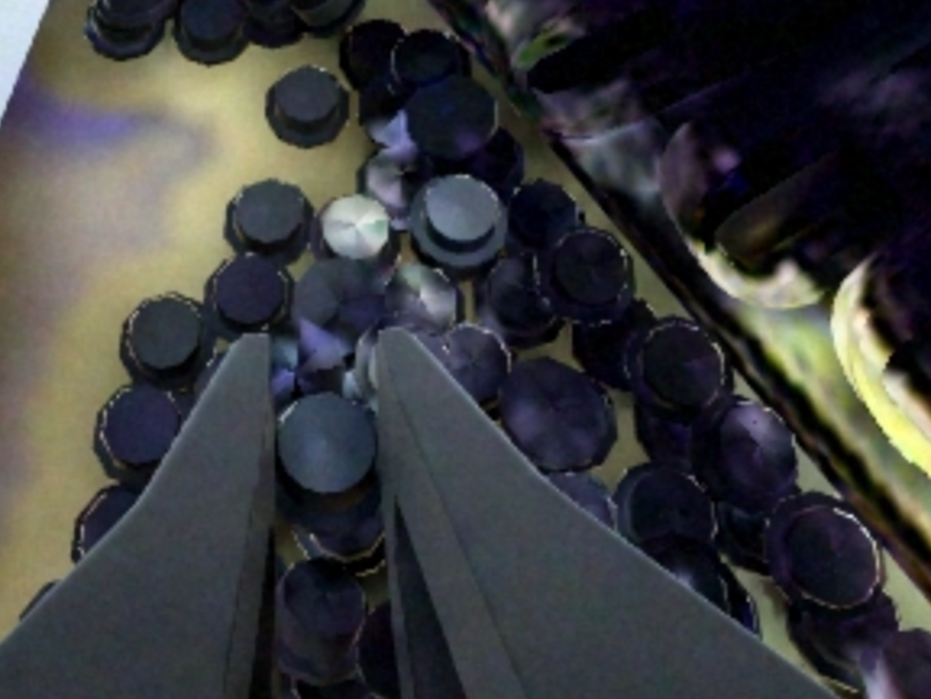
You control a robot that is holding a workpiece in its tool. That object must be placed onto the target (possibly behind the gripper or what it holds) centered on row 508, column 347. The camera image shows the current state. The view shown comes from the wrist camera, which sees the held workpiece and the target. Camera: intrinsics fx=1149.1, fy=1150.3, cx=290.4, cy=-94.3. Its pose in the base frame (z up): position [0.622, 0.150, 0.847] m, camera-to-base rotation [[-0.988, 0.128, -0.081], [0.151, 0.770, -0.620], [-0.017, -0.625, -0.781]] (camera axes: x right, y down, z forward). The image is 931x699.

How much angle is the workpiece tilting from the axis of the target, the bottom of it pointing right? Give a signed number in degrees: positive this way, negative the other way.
-1
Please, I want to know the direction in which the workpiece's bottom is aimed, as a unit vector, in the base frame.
[0.04, 0.18, -0.98]
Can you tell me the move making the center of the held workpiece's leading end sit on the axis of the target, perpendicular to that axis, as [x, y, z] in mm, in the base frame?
[-2.9, -1.3, 0.0]
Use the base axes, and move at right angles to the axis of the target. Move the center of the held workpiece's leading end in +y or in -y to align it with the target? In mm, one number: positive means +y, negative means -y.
-1.3
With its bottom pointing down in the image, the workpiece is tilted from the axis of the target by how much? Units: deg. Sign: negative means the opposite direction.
10
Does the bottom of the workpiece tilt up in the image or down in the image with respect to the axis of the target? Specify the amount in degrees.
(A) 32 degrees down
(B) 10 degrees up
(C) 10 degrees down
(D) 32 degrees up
C
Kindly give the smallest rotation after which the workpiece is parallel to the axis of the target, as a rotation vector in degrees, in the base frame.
[-10, 2, 0]
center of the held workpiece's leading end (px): (325, 465)
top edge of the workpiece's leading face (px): (324, 398)
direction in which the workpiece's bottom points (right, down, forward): [0.00, 0.76, 0.66]
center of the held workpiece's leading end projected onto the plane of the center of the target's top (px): (324, 525)
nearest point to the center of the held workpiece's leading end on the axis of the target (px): (353, 446)
